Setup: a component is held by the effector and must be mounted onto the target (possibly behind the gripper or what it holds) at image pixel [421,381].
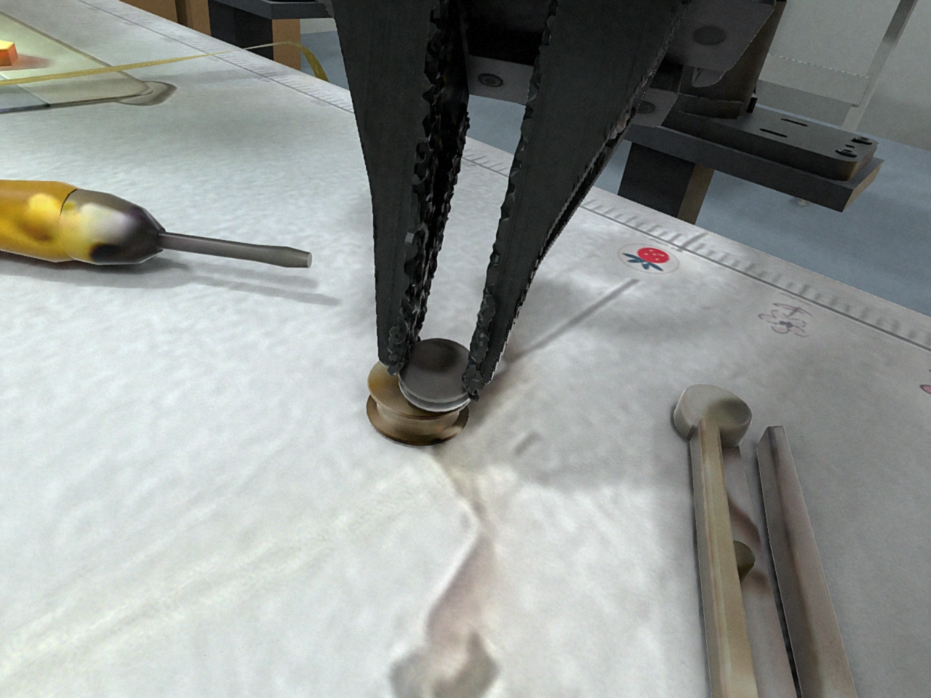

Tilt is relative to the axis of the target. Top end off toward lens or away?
toward

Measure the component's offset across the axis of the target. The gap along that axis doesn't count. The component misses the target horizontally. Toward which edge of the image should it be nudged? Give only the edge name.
left

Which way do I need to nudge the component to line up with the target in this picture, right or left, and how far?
Left, 3.6 mm

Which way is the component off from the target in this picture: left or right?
right

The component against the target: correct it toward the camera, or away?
away

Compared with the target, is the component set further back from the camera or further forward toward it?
Further forward

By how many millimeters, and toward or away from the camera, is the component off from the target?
3.2 mm toward the camera.

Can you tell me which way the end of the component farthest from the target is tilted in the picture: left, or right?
Left
